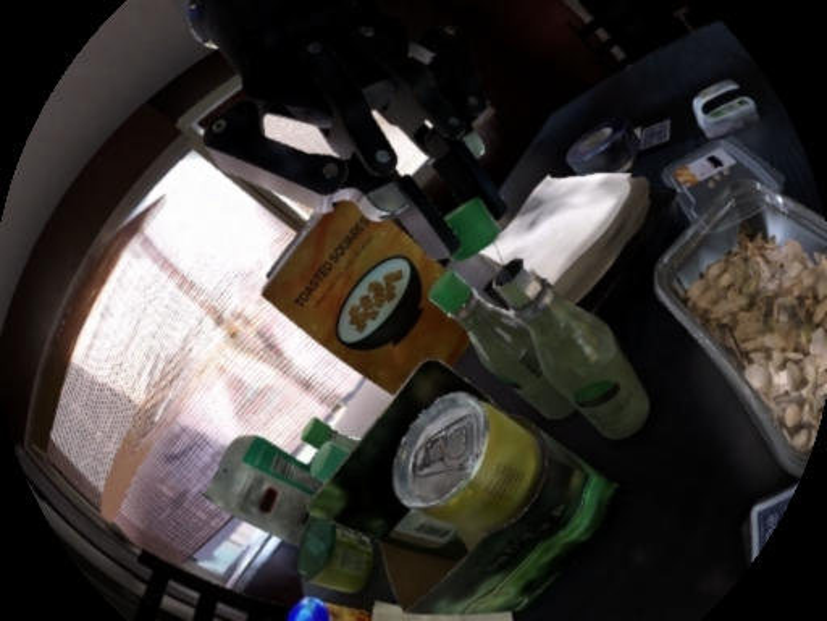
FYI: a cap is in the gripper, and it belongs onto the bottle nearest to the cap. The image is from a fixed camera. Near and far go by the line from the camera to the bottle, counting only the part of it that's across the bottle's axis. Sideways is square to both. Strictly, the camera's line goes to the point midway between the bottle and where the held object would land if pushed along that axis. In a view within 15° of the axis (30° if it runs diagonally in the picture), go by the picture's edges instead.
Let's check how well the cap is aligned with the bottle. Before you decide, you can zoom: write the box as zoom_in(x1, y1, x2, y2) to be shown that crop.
zoom_in(410, 160, 580, 330)
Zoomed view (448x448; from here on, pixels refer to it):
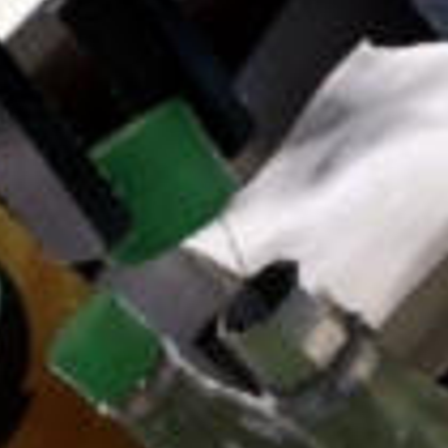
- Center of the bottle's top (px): (258, 297)
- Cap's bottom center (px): (177, 227)
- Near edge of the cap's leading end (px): (191, 240)
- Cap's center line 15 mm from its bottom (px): (127, 153)
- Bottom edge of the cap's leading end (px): (114, 269)
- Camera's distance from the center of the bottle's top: 14.2 cm
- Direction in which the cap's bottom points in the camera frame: [0.59, 0.76, 0.27]
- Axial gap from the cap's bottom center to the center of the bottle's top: 2.1 cm
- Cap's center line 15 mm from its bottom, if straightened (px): (113, 166)
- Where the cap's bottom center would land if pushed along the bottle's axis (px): (258, 310)

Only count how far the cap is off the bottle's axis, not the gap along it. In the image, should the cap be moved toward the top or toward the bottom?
Top

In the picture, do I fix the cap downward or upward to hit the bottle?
Fix it upward in the picture.

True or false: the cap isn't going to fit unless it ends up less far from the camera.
False

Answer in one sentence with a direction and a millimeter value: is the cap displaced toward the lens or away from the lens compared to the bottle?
It is displaced 4 mm toward the lens.

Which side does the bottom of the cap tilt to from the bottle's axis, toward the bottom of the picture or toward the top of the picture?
Down

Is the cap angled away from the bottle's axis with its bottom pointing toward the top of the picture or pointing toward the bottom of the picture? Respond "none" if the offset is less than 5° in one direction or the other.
Down
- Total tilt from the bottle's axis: 13°
